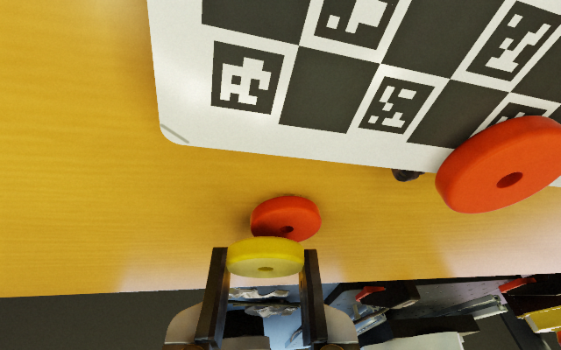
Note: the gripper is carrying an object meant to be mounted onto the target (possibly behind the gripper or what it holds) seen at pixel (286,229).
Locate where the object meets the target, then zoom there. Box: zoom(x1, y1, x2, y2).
zoom(150, 130, 370, 350)
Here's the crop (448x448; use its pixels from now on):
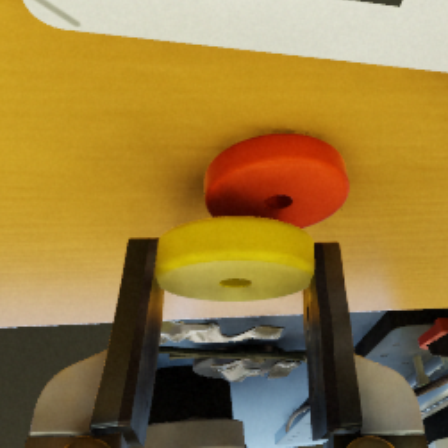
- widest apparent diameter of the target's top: 144 px
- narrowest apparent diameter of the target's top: 72 px
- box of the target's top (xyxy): [205, 161, 349, 235]
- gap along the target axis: 11 mm
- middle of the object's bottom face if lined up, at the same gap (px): [283, 244]

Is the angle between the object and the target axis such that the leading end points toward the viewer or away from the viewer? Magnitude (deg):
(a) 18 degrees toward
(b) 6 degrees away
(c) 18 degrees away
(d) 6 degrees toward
d

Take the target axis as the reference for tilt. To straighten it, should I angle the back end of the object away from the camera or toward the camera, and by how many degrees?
Toward the camera, 6 degrees
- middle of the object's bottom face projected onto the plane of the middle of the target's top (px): [233, 201]
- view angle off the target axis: 61 degrees

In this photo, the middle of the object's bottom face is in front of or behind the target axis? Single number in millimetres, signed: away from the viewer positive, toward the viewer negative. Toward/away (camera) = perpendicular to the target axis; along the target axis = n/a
-3

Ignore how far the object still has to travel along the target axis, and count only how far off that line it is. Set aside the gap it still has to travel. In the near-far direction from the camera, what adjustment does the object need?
Move it farther from the camera.

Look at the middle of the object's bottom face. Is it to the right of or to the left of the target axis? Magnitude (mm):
left, 11 mm

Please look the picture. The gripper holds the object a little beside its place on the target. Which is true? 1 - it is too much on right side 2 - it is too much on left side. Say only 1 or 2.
2

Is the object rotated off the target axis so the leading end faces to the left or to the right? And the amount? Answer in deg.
right, 4 degrees

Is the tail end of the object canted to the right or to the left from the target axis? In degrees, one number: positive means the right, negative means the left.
-4
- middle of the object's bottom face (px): [235, 243]
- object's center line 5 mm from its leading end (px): [235, 264]
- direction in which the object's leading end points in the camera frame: [-0.02, -0.82, 0.58]
